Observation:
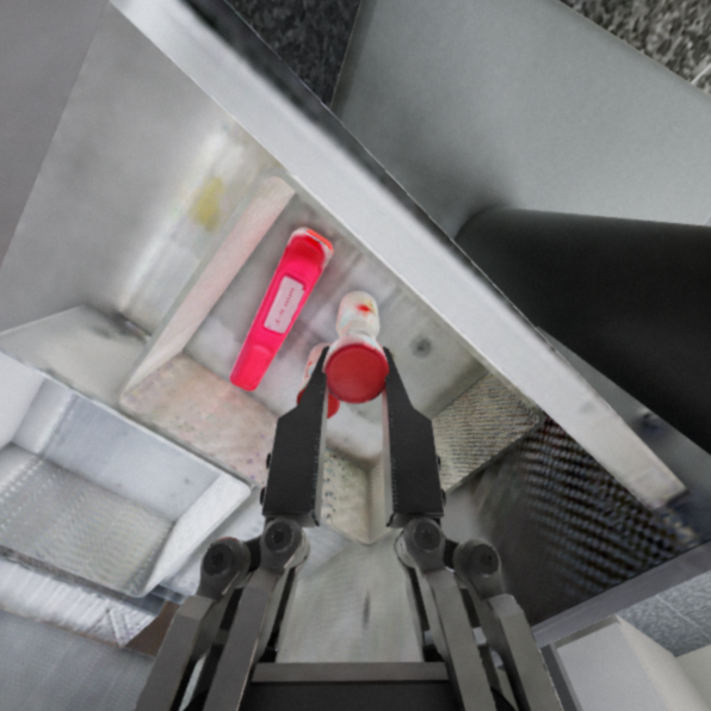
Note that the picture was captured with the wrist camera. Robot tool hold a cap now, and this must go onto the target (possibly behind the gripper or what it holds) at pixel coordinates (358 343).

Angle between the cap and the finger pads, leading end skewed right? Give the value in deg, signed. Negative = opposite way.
0
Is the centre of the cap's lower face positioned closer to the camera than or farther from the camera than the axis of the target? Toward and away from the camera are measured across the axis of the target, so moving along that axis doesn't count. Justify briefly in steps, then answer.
Leading end at (355, 363), target at (358, 343)
Gap along the axis ≈ 34.2 mm
Pushed straight on, it lands at (356, 329)
Its miss has a component of 14.4 px closer to the camera
Scale that way ≈ 1.95 px/mm
Offset = 14.4 / 1.95 = 7.4 mm
Answer: closer
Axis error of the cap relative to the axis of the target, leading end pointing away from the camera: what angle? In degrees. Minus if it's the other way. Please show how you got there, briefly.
If it were straight, the cap would be seen about 27° from end-on
It's seen about 18° from end-on
Its back end leans 27 - 18 = 9° closer to the camera, so its leading end points farther from the camera
Answer: 9
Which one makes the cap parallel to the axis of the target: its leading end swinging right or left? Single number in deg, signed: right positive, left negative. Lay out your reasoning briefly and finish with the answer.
Leading end at (355, 363)
10 mm back along its center line: (355, 372)
If it were straight, that would be at (355, 376)
The difference has a component of 0.2 px right
At about 2.88 px/mm, that's 0.2 / 2.88 = 0.1 mm
Its back end leans asin(0.1 / 10) = 1° that way, so its leading end points left
Answer: 1
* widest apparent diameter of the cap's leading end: 61 px
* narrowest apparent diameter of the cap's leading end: 57 px
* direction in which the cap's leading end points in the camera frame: [-0.02, -0.30, 0.95]
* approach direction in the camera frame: [-0.01, -0.45, 0.90]
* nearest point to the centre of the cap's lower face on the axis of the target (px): (357, 380)
